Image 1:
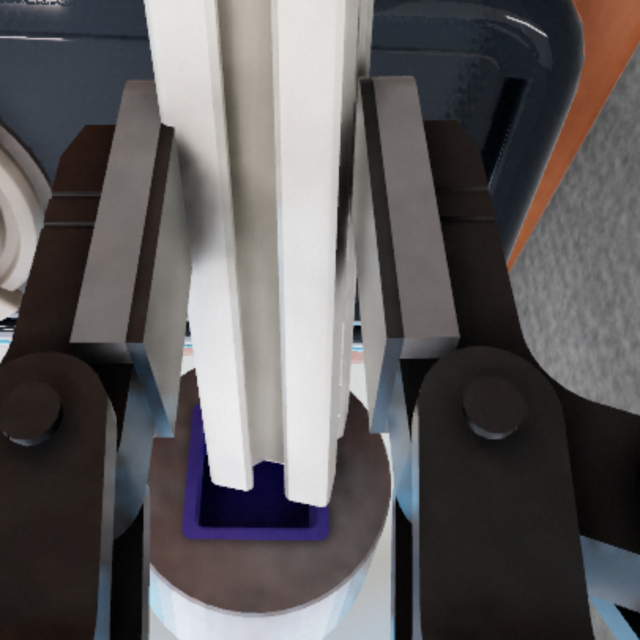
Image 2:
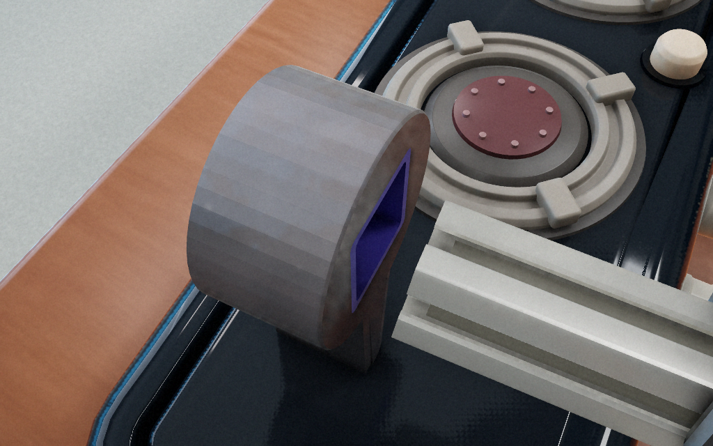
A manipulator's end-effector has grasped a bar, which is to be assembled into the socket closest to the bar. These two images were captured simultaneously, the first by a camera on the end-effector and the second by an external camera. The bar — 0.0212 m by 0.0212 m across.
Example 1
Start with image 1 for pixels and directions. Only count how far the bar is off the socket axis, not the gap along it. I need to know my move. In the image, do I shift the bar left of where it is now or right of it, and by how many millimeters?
Left of it, 4.1 mm

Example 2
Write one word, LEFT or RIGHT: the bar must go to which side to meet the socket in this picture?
LEFT

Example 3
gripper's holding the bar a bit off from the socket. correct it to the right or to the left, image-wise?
to the left

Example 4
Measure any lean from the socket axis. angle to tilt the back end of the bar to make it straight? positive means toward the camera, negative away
+5°

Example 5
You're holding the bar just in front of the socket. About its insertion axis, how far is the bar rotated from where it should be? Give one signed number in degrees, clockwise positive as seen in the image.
+14°

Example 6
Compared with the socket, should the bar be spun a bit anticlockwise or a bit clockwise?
anticlockwise

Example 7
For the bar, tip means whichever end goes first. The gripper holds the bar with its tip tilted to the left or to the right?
The tip is tilted to the right.

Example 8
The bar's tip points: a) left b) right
b

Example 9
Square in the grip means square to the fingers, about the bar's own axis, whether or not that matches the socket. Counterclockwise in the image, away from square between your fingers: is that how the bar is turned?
No

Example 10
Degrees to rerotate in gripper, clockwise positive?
-13°
